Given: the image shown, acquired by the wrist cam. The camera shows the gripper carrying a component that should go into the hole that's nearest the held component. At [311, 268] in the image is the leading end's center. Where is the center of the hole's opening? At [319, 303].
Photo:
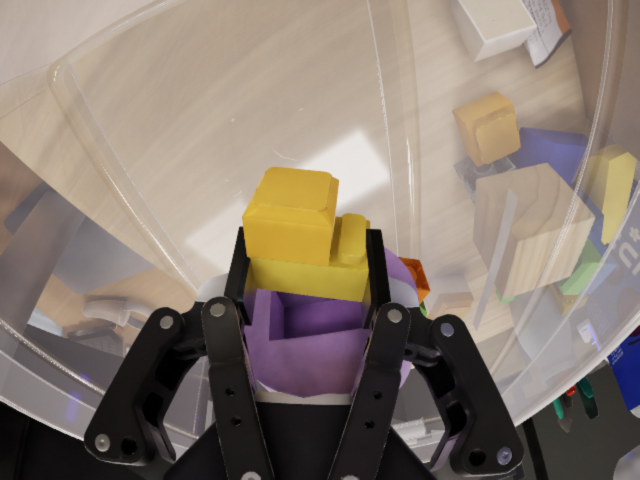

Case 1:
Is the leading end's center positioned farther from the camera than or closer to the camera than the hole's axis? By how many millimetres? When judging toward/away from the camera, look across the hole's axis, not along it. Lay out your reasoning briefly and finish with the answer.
Leading end at [311, 268], hole at [319, 303]
Gap along the axis ≈ 18.5 mm
Pushed straight in, it lands at [319, 291]
Its miss has a component of 10.8 px farther from the camera
Scale that way ≈ 1.64 px/mm
Offset = 10.8 / 1.64 = 6.6 mm
Answer: 6.6 mm farther

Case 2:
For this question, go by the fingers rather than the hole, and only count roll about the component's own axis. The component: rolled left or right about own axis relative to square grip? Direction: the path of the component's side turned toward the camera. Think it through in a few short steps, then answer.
Across its leading end, its midline runs from [260, 261] to [363, 274]
Square in the fingers, that would run from [259, 266] to [363, 270]
So it's rolled about 6° left
Answer: Left

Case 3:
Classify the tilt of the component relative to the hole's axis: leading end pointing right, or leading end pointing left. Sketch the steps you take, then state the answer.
Leading end at [311, 268]
30 mm back along its center line: [314, 216]
If it were straight, that would be at [295, 220]
The difference has a component of 19.7 px right
At about 2.56 px/mm, that's 19.7 / 2.56 = 7.7 mm
Its back end leans asin(7.7 / 30) = 15° that way, so its leading end points left
Answer: Left

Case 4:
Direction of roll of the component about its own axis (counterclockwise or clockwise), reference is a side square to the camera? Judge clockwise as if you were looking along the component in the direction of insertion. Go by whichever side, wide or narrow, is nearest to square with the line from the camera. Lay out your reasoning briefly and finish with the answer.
Across its leading end, its midline runs from [260, 261] to [363, 274]
Square to the camera, that would run from [259, 265] to [363, 271]
So it's rolled about 5° clockwise
Answer: Clockwise

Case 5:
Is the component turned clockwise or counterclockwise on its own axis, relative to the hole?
Clockwise
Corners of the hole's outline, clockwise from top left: [271, 283], [366, 267], [377, 325], [268, 340]
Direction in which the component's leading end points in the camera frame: [-0.06, 0.75, 0.66]
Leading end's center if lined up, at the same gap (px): [311, 280]
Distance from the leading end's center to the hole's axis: 6.8 mm
